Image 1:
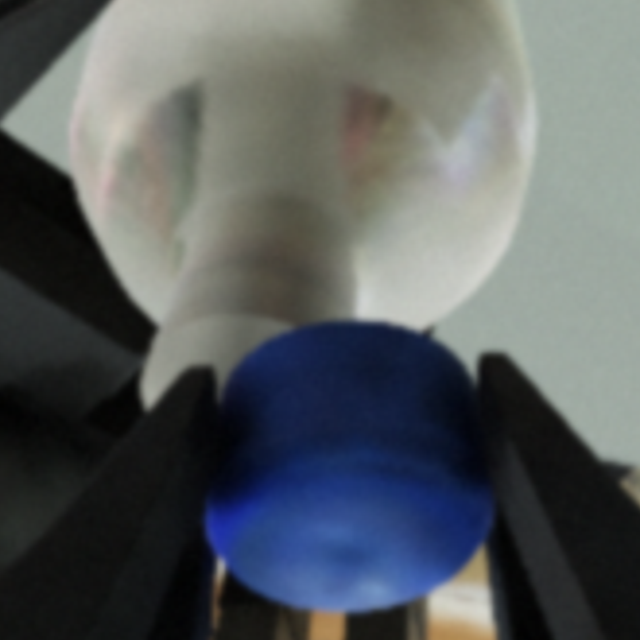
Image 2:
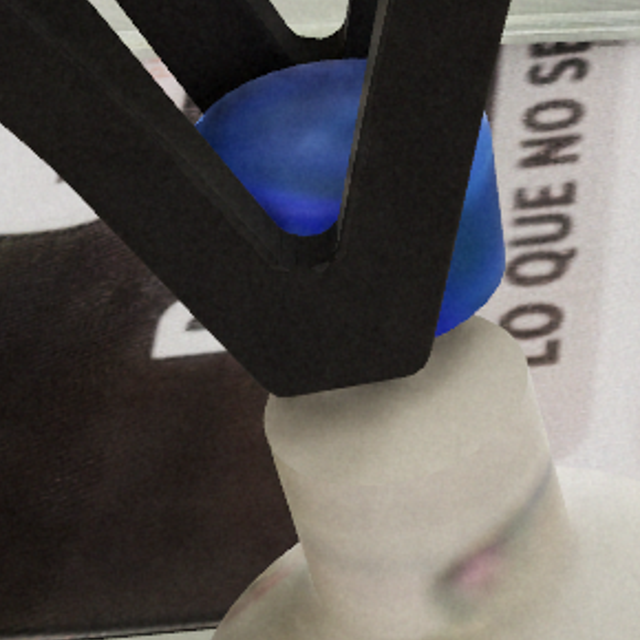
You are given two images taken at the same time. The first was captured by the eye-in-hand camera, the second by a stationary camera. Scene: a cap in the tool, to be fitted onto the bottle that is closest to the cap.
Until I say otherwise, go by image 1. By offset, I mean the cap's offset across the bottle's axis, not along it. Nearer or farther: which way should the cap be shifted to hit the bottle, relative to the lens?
Farther
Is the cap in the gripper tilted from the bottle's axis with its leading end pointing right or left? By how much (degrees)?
left, 6 degrees
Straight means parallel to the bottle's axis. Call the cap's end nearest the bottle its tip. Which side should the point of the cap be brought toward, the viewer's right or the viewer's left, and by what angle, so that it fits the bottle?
The viewer's right, 6°
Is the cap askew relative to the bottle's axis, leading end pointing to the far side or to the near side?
near side
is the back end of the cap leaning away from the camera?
yes
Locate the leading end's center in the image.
(349, 410)
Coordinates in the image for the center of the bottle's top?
(245, 396)
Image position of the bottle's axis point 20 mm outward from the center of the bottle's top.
(208, 548)
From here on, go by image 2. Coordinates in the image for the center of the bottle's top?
(395, 395)
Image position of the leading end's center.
(350, 273)
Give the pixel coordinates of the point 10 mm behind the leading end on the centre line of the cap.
(337, 179)
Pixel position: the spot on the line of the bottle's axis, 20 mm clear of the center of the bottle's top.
(343, 220)
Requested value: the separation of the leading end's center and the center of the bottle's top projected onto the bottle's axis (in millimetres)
5 mm
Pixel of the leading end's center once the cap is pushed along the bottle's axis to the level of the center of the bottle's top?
(362, 313)
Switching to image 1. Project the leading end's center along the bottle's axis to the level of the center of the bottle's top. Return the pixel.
(353, 379)
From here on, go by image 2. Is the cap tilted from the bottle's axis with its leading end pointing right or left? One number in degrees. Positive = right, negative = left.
-7
